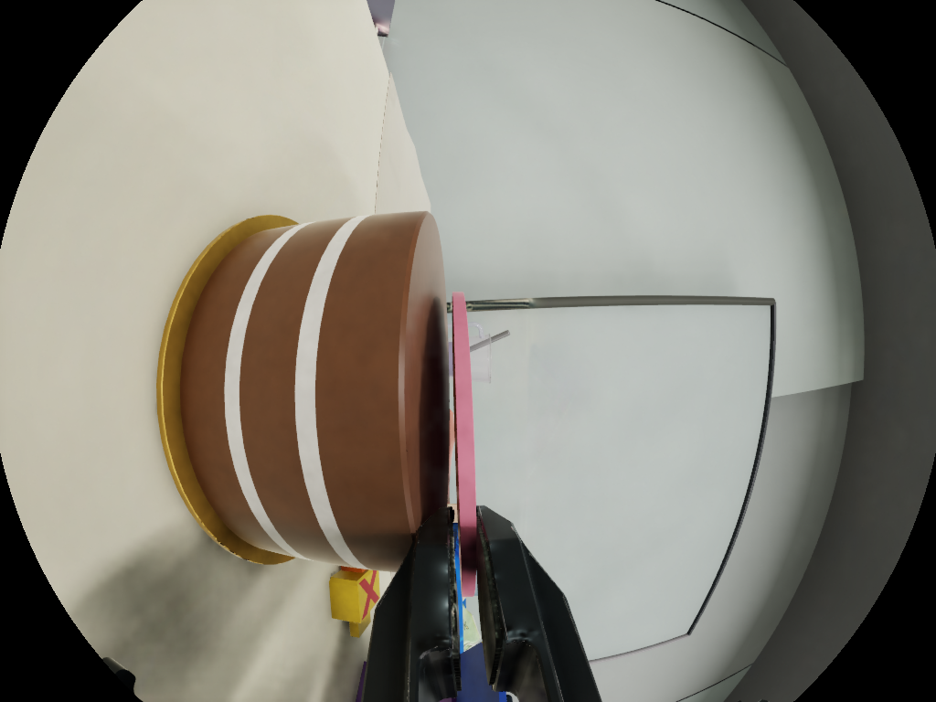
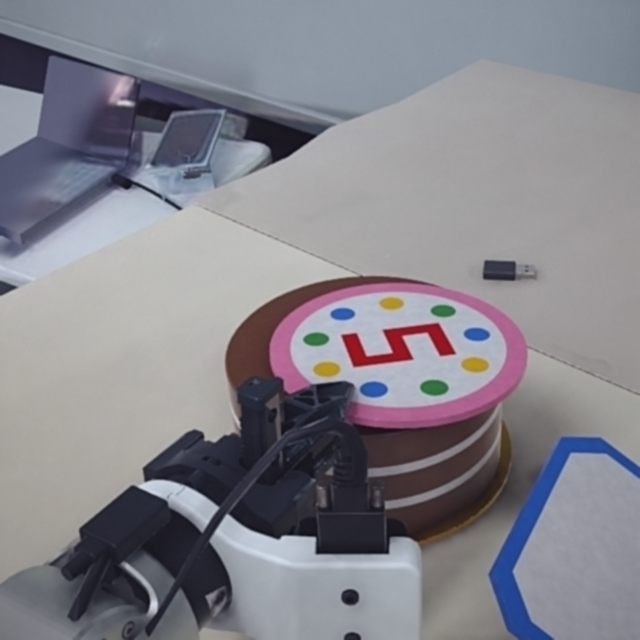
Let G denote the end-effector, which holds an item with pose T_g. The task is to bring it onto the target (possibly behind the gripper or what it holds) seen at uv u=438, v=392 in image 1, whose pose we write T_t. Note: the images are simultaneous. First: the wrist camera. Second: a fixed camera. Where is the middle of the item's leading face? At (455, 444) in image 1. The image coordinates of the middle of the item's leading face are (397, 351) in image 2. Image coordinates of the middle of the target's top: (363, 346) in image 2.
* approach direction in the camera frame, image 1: [-1.00, 0.01, 0.01]
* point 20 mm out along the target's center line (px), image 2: (361, 313)
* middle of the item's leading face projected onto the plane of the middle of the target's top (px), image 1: (440, 444)
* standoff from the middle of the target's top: 6 mm
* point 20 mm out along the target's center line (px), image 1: (488, 392)

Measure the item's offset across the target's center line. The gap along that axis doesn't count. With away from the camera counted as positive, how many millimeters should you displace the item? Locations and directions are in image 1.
-6 mm
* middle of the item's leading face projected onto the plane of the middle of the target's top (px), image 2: (397, 361)

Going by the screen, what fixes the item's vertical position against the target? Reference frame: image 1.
Bring it higher

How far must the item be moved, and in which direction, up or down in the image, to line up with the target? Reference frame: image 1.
21 mm up

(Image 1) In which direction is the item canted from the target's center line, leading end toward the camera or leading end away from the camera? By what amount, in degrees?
3° toward

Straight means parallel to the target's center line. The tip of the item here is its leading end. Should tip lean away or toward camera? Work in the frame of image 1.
away

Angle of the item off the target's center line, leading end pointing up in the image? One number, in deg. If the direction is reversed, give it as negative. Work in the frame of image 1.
-1

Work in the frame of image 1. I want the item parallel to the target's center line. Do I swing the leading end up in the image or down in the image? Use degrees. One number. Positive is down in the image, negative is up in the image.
-1
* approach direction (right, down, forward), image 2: [0.07, 0.83, 0.55]
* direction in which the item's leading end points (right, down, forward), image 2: [0.03, 0.86, 0.51]

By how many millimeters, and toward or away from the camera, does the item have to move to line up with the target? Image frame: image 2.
14 mm away from the camera.

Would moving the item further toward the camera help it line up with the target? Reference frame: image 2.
No

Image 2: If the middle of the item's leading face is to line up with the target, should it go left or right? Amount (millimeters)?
17 mm left
